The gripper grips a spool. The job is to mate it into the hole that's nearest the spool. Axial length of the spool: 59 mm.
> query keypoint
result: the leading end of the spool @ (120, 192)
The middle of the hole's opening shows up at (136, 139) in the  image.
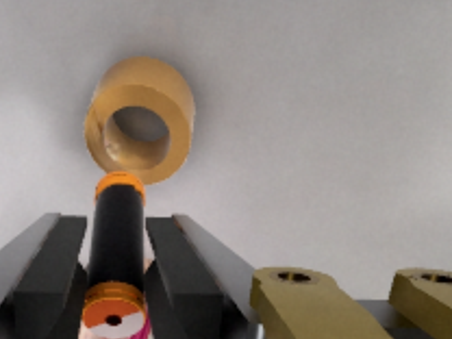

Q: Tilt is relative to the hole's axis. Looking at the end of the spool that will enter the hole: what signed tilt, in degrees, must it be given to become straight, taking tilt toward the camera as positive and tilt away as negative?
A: 6°

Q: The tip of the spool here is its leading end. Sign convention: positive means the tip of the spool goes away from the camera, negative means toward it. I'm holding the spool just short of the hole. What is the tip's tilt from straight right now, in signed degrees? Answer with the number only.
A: 6

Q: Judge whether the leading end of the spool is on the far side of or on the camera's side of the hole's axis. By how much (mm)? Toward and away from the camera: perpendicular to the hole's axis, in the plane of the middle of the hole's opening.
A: 3 mm to the camera's side

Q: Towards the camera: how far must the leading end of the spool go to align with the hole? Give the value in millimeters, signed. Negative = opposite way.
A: -3

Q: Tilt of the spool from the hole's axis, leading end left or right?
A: left

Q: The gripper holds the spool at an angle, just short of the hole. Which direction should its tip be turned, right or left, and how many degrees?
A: Right, 6 degrees

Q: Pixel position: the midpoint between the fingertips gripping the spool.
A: (115, 252)

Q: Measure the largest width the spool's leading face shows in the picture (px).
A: 50

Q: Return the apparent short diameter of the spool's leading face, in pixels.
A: 42

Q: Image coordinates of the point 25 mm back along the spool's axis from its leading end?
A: (117, 239)

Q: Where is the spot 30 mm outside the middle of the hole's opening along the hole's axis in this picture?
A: (125, 188)

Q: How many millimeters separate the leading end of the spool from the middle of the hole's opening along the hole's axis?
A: 36 mm

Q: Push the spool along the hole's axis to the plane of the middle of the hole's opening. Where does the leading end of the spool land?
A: (134, 133)
